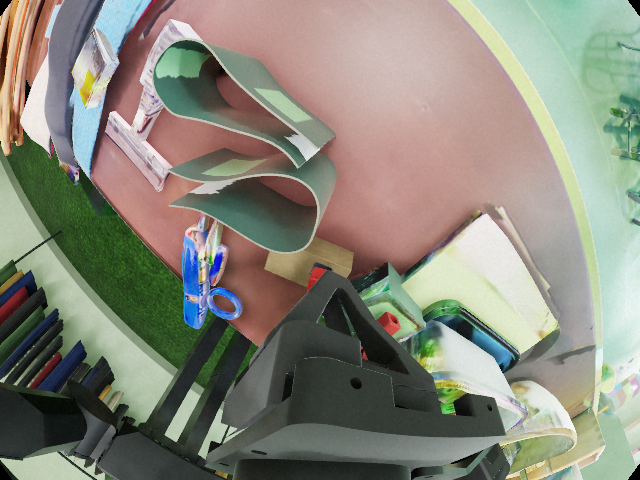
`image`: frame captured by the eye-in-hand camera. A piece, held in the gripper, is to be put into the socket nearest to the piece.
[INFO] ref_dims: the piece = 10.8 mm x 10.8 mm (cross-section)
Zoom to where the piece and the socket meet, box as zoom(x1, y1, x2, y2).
zoom(260, 230, 360, 330)
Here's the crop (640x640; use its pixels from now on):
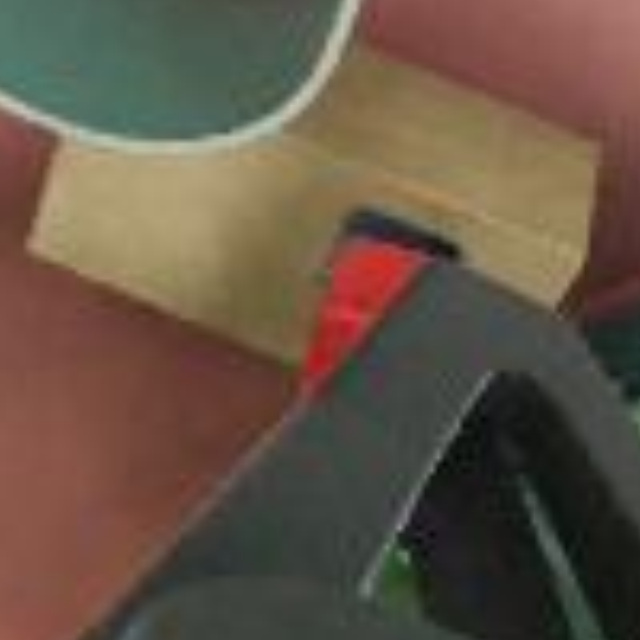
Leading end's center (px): (390, 292)
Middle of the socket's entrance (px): (391, 273)
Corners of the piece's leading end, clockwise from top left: (342, 228), (462, 258), (437, 353), (322, 323)
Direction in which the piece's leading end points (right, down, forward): [0.17, -0.45, 0.88]
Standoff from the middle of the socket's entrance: 8.0 mm
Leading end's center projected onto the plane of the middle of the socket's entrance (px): (405, 243)
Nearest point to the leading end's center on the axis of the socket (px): (376, 323)
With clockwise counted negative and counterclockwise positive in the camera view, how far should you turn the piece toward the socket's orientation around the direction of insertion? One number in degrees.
-10°
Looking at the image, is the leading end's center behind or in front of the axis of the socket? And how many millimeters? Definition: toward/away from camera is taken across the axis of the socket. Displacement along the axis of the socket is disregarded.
In front, 3.9 mm
